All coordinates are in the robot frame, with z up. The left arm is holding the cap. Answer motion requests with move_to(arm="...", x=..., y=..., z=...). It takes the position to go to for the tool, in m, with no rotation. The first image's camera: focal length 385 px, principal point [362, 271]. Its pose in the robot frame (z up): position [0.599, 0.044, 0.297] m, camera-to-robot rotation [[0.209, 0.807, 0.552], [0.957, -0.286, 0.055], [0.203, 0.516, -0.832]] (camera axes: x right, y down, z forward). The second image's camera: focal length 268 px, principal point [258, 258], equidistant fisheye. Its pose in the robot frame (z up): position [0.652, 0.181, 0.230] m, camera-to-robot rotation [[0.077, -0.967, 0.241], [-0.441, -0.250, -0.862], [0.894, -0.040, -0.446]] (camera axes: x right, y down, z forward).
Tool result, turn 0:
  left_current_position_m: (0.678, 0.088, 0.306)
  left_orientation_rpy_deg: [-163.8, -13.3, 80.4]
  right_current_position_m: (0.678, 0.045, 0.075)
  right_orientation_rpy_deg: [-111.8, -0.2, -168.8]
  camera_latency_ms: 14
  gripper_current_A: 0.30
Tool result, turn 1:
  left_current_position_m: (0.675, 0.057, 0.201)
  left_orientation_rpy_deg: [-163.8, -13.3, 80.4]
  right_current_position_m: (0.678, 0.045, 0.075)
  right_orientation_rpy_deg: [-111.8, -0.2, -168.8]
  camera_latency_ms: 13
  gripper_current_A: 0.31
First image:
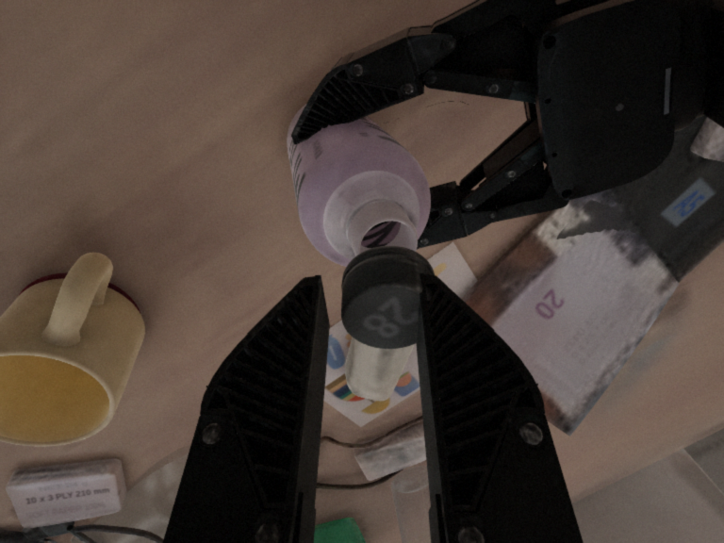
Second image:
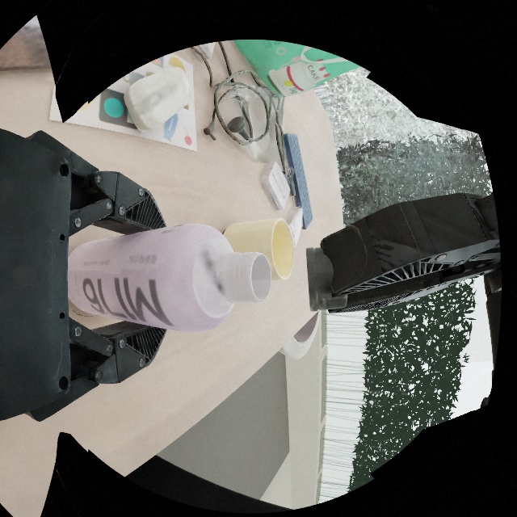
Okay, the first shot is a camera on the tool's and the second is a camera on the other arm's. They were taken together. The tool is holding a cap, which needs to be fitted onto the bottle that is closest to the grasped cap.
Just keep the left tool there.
move_to(arm="left", x=0.675, y=0.057, z=0.201)

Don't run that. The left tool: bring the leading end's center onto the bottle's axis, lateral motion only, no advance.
move_to(arm="left", x=0.675, y=0.063, z=0.201)
